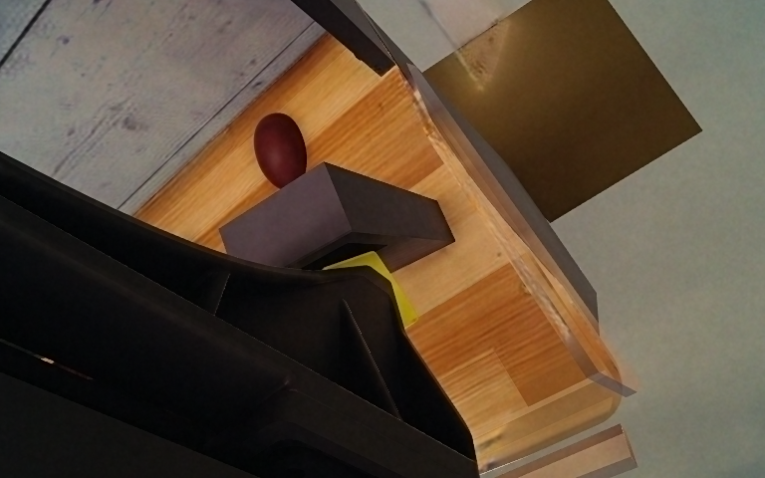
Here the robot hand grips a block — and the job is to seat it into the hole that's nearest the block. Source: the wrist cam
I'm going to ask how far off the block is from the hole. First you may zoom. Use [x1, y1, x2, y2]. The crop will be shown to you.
[190, 110, 470, 390]
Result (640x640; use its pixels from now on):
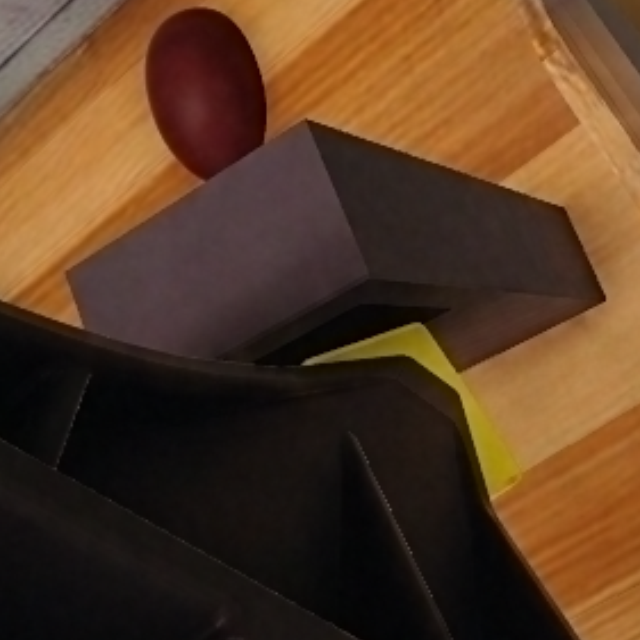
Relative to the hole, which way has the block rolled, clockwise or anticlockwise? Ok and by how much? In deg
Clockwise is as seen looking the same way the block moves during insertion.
Anticlockwise, 13°
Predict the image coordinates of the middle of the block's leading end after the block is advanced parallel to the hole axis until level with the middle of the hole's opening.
(301, 360)
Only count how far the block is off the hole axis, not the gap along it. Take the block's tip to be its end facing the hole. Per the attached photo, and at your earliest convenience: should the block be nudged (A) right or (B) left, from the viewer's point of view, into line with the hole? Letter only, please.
A
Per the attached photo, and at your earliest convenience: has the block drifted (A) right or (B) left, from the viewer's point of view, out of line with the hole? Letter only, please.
B
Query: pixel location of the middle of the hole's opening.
(330, 348)
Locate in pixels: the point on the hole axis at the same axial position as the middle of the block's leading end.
(340, 373)
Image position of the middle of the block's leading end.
(310, 385)
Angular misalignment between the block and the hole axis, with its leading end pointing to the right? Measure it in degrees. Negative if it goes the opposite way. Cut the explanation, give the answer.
-10
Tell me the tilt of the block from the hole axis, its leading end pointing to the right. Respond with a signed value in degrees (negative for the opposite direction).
-10
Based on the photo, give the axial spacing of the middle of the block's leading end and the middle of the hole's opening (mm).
4 mm
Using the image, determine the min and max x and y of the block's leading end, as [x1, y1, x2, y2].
[193, 318, 422, 455]
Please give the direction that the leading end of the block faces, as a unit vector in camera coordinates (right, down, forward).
[-0.54, -0.81, 0.23]
